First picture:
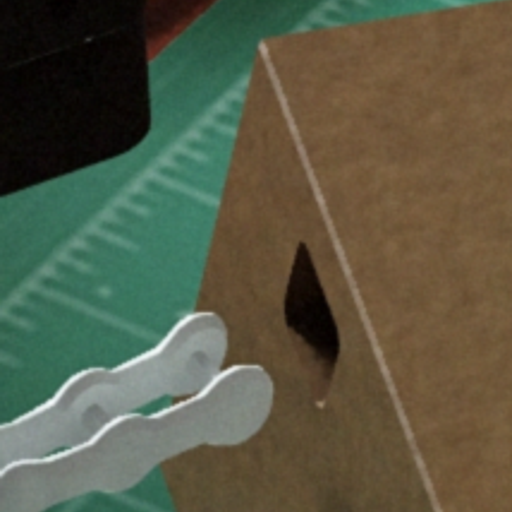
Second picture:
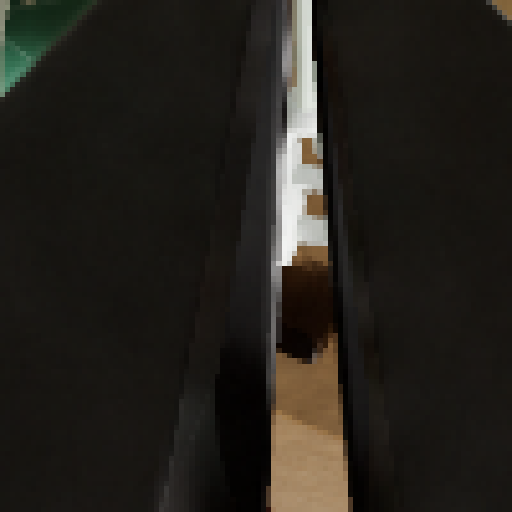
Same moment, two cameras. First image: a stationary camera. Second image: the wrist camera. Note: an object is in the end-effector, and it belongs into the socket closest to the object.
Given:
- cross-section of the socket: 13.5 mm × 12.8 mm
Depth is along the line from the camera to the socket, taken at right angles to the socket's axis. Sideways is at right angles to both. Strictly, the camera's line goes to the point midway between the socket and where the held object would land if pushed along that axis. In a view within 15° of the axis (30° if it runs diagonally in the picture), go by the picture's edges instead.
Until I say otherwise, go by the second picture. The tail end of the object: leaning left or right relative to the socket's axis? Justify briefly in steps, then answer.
Leading end at [322, 247]
30 mm back along its center line: [304, 120]
If it were straight, that would be at [375, 137]
The difference has a component of 71.6 px left
At about 9.82 px/mm, that's 71.6 / 9.82 = 7.3 mm
Its tail end leans asin(7.3 / 30) = 14° that way, so its leading end points right
Answer: left

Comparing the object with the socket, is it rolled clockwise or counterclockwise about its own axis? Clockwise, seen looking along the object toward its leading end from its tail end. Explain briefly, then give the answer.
Across its leading end, its midline runs from [280, 240] to [364, 253]
Matched to the socket, that would run from [282, 234] to [362, 259]
So it's rolled about 11° counterclockwise
Answer: counterclockwise

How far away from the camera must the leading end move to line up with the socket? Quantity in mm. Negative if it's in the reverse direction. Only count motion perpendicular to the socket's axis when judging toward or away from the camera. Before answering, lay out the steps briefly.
The second picture: leading end at [322, 247], socket at [289, 301]
The first picture: leading end at [248, 366], socket at [311, 326]
Let g be the gap along the axis, d the offset away from the second picture's camera, and s the offset to the right in the second picture
s ≈ 0.6 mm
In the second picture it looks 7.9 mm out along the axis: 0.38 g + 0.93 d = 7.9
In the first picture it looks 6.6 mm out along the axis: 0.96 g + 0.25 d + 0.15 s = 6.6
Solving: g = 5.1 mm, d = 6.4 mm
Answer: -6.4

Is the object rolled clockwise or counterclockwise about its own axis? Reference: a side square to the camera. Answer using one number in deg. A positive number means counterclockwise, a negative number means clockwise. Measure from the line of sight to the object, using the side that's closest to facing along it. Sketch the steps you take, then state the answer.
Across its leading end, its midline runs from [280, 240] to [364, 253]
Square to the camera, that would run from [279, 252] to [365, 241]
So it's rolled about 18° clockwise
Answer: -18
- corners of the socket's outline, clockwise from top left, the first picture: [301, 232], [342, 341], [320, 419], [280, 311]
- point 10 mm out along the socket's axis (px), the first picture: [212, 344]
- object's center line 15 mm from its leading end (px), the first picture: [117, 421]
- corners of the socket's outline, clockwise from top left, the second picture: [262, 236], [358, 278], [317, 368], [217, 324]
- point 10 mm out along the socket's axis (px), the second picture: [303, 273]
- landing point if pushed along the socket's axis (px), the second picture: [314, 262]
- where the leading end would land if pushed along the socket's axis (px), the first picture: [298, 356]
